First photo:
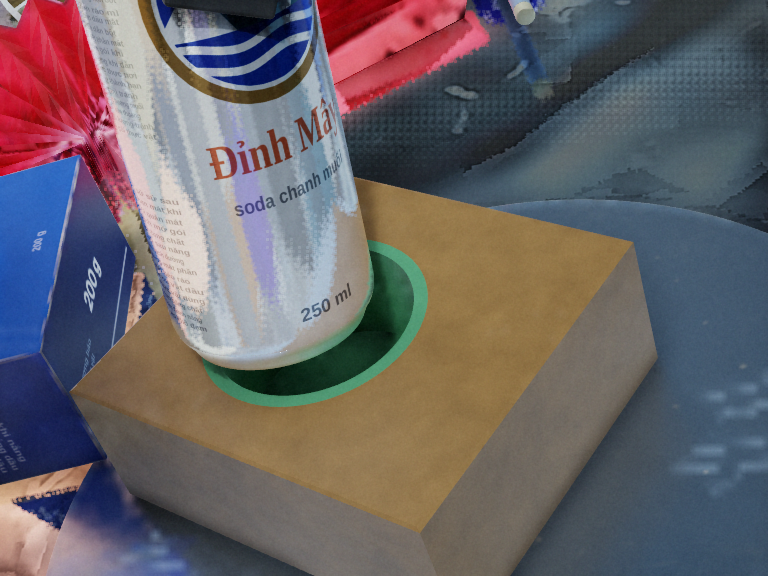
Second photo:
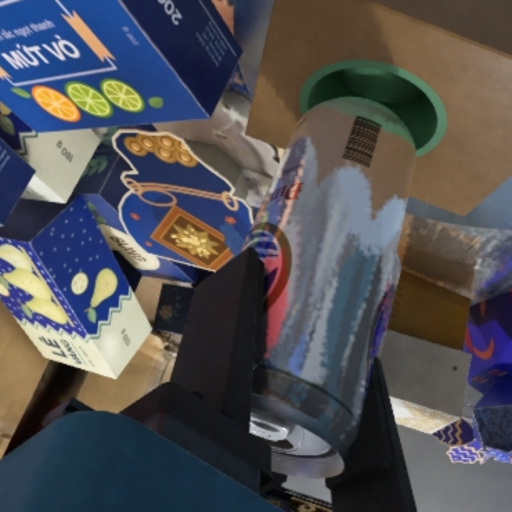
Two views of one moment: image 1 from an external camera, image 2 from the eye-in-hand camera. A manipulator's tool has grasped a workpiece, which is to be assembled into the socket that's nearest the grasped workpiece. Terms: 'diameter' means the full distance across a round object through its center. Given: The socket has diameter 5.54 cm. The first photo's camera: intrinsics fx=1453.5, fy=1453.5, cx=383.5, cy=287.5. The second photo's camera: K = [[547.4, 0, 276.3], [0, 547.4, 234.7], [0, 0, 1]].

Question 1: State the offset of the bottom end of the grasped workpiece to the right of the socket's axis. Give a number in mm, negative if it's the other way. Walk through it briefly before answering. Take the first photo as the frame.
Leading end at (279, 320), socket at (313, 318)
Gap along the axis ≈ 7.4 mm
Pushed straight in, it lands at (287, 340)
Its miss has a component of 32.0 px to the left
Scale that way ≈ 3.79 px/mm
Offset = 32.0 / 3.79 = 8.4 mm
Answer: -8.4
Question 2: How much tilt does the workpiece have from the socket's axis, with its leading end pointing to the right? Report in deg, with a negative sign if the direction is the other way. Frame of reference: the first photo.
-8
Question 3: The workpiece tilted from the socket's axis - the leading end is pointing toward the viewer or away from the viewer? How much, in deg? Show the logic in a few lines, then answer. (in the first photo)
If it were straight, the workpiece would be seen about 50° from end-on
It's seen about 60° from end-on
Its rear end leans 60 - 50 = 10° away from the viewer, so its leading end points toward the viewer
Answer: 10° toward
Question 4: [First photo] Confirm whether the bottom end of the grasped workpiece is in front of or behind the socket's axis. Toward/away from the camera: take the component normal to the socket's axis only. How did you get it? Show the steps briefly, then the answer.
The first photo: leading end at (279, 320), socket at (313, 318)
The second photo: leading end at (356, 140), socket at (370, 116)
Let g be the gap along the axis, d the offset away from the first photo's camera, and s the offset to the right in the first photo
s ≈ -8.4 mm
In the first photo it looks 2.8 mm out along the axis: 0.77 g + 0.64 d + 0.01 s = 2.8
In the second photo it looks 11.4 mm out along the axis: 0.77 g - 0.45 d - 0.45 s = 11.4
Solving: g = 7.4 mm, d = -4.3 mm
Answer: in front
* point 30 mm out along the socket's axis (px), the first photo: (277, 234)
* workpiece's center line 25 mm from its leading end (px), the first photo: (258, 237)
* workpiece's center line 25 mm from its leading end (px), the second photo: (343, 180)
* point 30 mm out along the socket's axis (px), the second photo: (353, 173)
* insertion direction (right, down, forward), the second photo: [0.30, -0.86, 0.42]
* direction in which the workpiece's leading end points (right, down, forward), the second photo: [0.29, -0.74, 0.60]
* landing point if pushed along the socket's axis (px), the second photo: (360, 127)
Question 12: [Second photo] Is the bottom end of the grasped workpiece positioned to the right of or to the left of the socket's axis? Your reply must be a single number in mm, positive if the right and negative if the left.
-2.9
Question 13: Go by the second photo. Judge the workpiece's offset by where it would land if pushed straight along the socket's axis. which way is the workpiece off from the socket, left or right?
left
